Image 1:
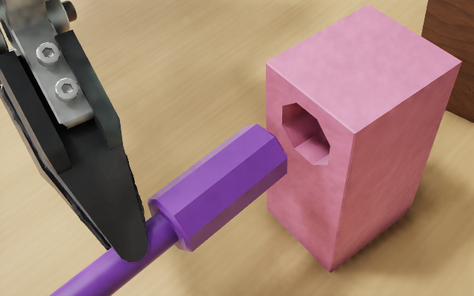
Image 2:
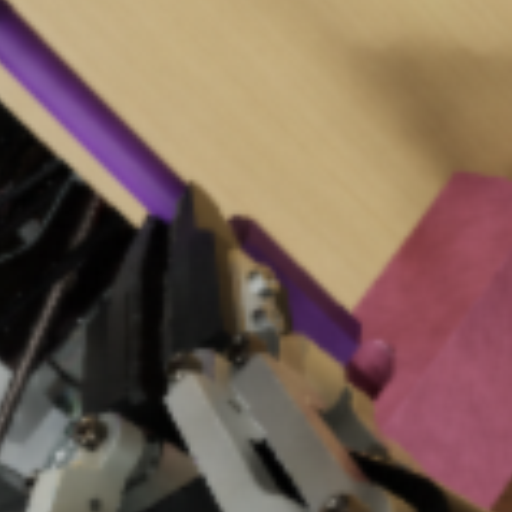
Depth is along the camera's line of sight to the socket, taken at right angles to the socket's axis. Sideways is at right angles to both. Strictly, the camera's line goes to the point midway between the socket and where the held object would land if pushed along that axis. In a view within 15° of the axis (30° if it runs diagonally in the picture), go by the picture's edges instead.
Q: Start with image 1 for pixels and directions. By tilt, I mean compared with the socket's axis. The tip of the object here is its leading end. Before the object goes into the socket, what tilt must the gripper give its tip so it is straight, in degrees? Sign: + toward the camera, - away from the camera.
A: +2°
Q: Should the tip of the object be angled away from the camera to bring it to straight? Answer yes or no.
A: no
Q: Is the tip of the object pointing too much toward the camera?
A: No
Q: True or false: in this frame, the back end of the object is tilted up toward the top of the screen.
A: False
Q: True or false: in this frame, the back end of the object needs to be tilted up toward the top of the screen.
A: True
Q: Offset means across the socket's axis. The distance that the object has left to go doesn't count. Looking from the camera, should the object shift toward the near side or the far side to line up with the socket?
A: Near side
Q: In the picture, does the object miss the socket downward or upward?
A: It misses upward in the picture.
